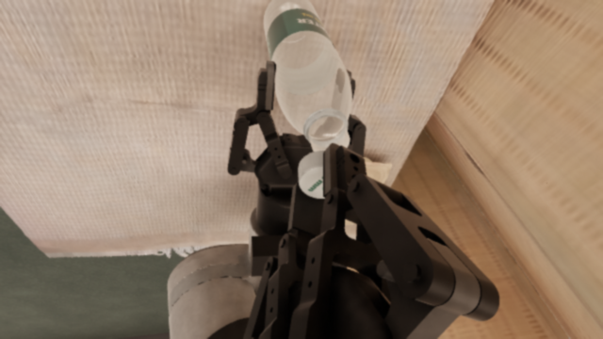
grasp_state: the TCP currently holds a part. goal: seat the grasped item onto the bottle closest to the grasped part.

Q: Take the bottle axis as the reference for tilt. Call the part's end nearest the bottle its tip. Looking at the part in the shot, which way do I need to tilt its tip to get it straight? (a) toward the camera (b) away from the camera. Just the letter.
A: a
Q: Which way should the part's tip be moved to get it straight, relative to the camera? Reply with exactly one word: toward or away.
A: toward
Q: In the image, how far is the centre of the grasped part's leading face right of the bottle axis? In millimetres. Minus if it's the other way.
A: -9.5
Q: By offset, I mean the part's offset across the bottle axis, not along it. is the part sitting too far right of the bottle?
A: no
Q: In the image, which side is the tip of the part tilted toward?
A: Right
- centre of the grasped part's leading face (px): x=322, y=168
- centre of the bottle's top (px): x=330, y=143
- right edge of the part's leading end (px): x=347, y=163
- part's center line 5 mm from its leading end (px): x=323, y=173
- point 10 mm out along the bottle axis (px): x=334, y=153
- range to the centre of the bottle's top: 19.6 cm
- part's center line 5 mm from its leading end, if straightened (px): x=324, y=173
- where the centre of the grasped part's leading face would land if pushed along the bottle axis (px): x=317, y=147
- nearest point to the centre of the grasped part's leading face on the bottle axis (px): x=337, y=163
